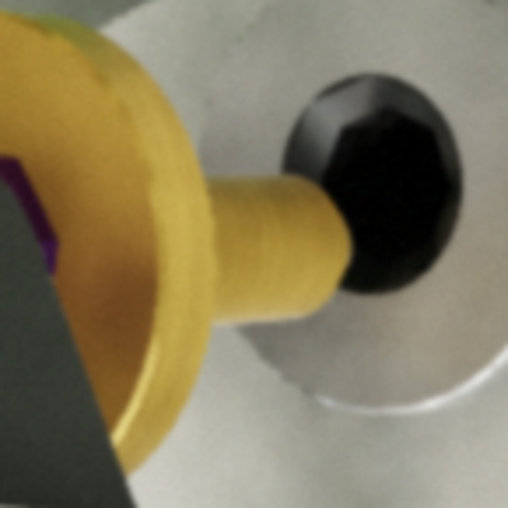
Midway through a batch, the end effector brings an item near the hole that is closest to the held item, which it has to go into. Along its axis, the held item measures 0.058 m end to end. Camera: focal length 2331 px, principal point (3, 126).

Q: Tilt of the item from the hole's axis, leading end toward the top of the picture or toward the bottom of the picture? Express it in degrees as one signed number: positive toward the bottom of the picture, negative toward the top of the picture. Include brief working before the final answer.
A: Leading end at (317, 244)
20 mm back along its center line: (80, 256)
If it were straight, that would be at (75, 246)
The difference has a component of 10.1 px toward the bottom of the picture
At about 20.07 px/mm, that's 10.1 / 20.07 = 0.5 mm
Its back end leans asin(0.5 / 20) = 1° that way, so its leading end points toward the top of the picture
Answer: -1
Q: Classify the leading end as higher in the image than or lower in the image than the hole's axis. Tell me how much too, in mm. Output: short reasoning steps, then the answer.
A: Leading end at (317, 244), hole at (368, 184)
Gap along the axis ≈ 3.4 mm
Pushed straight in, it lands at (353, 244)
Its miss has a component of 60.5 px toward the bottom of the picture
Scale that way ≈ 17.57 px/mm
Offset = 60.5 / 17.57 = 3.4 mm
Answer: Lower, 3.4 mm
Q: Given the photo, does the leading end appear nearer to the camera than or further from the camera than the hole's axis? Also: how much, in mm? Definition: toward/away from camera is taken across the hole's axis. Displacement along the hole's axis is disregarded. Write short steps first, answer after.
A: Leading end at (317, 244), hole at (368, 184)
Gap along the axis ≈ 3.4 mm
Pushed straight in, it lands at (353, 244)
Its miss has a component of 15.2 px further from the camera
Scale that way ≈ 14.42 px/mm
Offset = 15.2 / 14.42 = 1.1 mm
Answer: Further, 1.1 mm
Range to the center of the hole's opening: 13.4 cm
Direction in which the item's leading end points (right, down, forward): [0.69, 0.01, 0.72]
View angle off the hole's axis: 36°
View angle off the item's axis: 36°
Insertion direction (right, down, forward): [0.70, 0.03, 0.71]
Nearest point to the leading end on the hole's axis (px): (333, 183)
